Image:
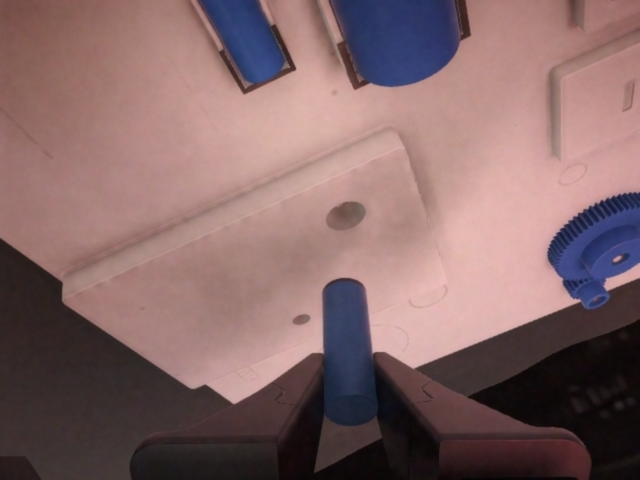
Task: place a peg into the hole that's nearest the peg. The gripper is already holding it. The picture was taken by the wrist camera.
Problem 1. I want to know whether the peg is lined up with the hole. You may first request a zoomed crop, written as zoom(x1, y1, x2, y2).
zoom(170, 110, 530, 470)
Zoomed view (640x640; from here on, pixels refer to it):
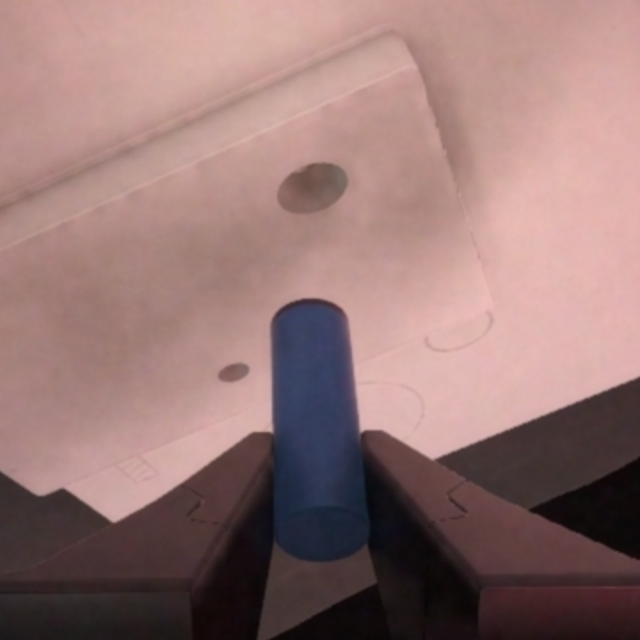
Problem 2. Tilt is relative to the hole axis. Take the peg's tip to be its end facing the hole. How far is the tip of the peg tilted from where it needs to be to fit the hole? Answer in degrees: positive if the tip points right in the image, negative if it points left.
+10°
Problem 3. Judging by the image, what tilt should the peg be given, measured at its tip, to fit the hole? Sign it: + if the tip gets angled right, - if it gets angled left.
-10°
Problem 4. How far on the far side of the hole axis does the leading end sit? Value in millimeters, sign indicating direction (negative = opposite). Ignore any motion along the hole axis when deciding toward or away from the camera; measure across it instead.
-5.0
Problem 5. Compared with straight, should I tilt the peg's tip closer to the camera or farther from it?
Closer to the camera.
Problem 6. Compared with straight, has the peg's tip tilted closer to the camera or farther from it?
Farther from the camera.
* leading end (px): (309, 324)
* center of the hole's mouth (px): (312, 189)
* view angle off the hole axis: 50 deg
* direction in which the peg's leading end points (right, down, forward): [-0.01, -0.64, 0.77]
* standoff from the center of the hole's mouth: 37.8 mm
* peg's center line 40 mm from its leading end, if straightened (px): (370, 503)
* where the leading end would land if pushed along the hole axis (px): (264, 192)
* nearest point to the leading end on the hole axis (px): (363, 319)
